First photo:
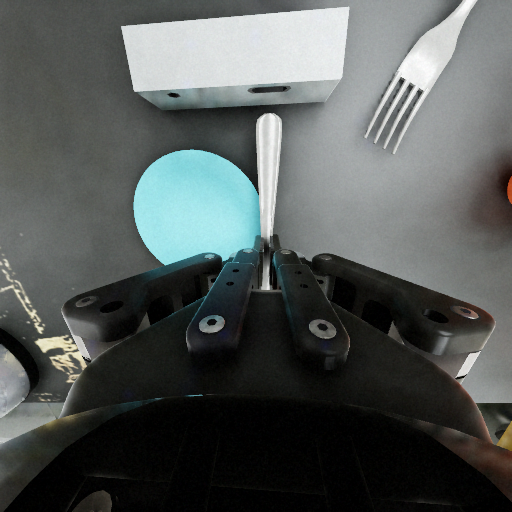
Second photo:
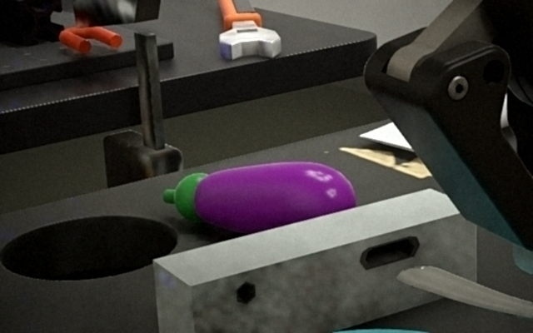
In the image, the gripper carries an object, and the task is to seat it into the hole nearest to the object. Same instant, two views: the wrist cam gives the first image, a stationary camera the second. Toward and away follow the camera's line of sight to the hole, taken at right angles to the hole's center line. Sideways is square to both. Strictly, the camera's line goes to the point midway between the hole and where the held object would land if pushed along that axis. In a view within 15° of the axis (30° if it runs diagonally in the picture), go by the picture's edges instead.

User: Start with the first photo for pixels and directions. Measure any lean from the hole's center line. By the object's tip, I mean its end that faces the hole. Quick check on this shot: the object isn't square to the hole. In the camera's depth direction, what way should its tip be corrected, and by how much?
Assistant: Toward the camera, 5°

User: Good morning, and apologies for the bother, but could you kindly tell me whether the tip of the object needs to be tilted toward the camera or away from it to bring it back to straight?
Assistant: Toward

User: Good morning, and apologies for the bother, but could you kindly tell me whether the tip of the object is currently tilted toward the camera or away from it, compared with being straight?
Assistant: Away

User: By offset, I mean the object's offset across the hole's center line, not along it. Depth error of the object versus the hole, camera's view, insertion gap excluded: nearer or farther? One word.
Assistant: farther

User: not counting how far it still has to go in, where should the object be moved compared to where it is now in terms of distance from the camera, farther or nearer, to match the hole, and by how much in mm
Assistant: nearer, 3.3 mm
